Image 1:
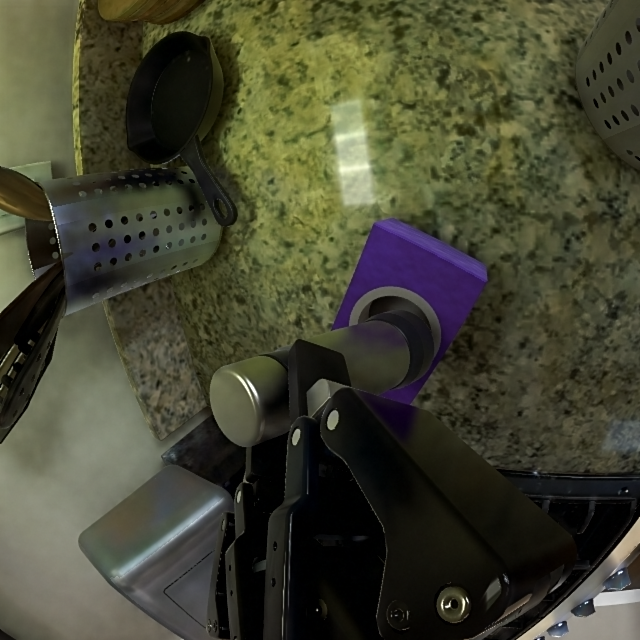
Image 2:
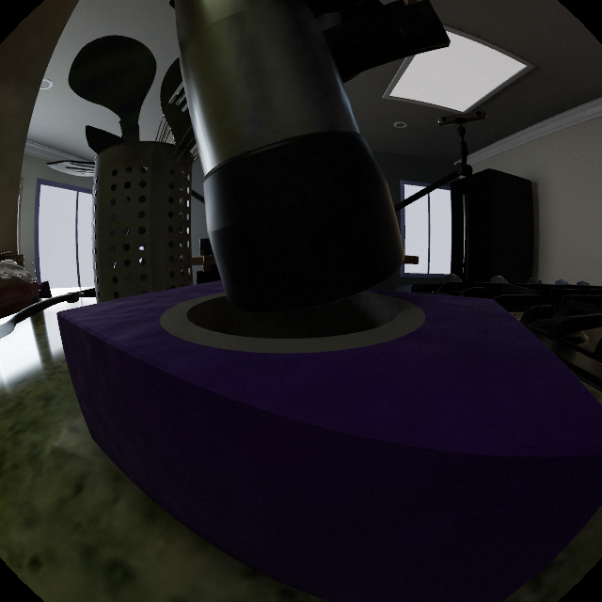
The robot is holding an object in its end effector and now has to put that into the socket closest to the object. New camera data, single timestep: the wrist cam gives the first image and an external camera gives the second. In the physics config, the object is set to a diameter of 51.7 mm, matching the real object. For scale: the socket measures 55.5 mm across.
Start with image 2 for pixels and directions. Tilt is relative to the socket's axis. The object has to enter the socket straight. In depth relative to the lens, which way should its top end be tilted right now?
Away from the lens
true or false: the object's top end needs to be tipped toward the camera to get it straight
false
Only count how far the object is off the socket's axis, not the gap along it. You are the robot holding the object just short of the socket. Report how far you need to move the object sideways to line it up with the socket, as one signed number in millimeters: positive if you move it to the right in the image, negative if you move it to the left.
-6.4 mm
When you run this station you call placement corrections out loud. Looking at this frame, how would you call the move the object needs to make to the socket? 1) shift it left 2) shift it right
1
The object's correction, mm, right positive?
-6.4 mm
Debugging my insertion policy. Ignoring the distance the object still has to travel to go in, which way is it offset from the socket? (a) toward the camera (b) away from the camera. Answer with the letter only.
b
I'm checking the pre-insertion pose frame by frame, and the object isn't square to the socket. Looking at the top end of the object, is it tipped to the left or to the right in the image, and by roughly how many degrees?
To the left, about 15°
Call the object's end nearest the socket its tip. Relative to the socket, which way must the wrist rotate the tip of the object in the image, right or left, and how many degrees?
Left, 15 degrees
